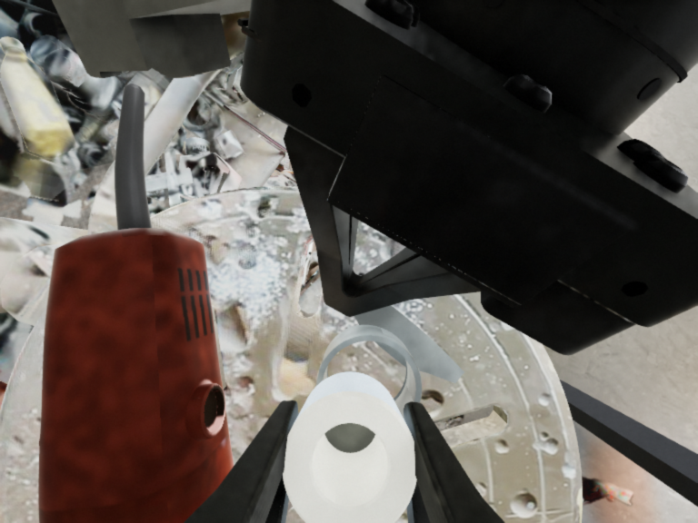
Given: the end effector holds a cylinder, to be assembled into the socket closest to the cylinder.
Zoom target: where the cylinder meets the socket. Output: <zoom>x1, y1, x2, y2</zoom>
<zoom>240, 283, 480, 523</zoom>
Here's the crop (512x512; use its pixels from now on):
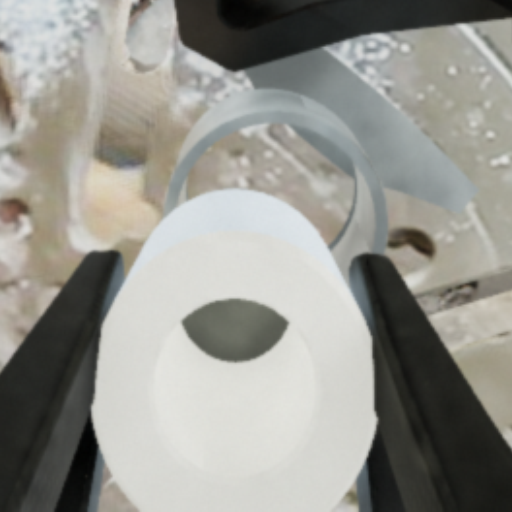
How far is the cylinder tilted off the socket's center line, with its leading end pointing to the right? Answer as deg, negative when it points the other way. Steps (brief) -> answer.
Leading end at (235, 296)
30 mm back along its center line: (234, 379)
If it were straight, that would be at (230, 420)
The difference has a component of 5.0 px to the right
At about 8.28 px/mm, that's 5.0 / 8.28 = 0.6 mm
Its tail end leans asin(0.6 / 30) = 1° that way, so its leading end points to the left
Answer: -1
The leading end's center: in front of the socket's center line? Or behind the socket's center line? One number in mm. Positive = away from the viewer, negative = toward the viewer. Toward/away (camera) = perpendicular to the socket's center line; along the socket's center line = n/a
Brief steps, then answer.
Leading end at (235, 296), socket at (275, 223)
Gap along the axis ≈ 5.6 mm
Pushed straight in, it lands at (235, 280)
Its miss has a component of 55.7 px away from the viewer
Scale that way ≈ 5.79 px/mm
Offset = 55.7 / 5.79 = 9.6 mm
Answer: 9.6
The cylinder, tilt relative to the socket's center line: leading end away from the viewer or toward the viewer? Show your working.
If it were straight, the cylinder would be seen about 26° from end-on
It's seen about 17° from end-on
Its tail end leans 26 - 17 = 9° toward the viewer, so its leading end points away from the viewer
Answer: away
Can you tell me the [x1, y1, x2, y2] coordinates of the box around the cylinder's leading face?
[132, 188, 338, 410]
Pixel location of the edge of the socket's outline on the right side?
(376, 221)
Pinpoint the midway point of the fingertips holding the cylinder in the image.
(236, 278)
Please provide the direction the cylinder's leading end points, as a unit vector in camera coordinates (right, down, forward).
[0.01, 0.18, 0.98]
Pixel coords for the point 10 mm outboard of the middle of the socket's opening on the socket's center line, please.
(277, 248)
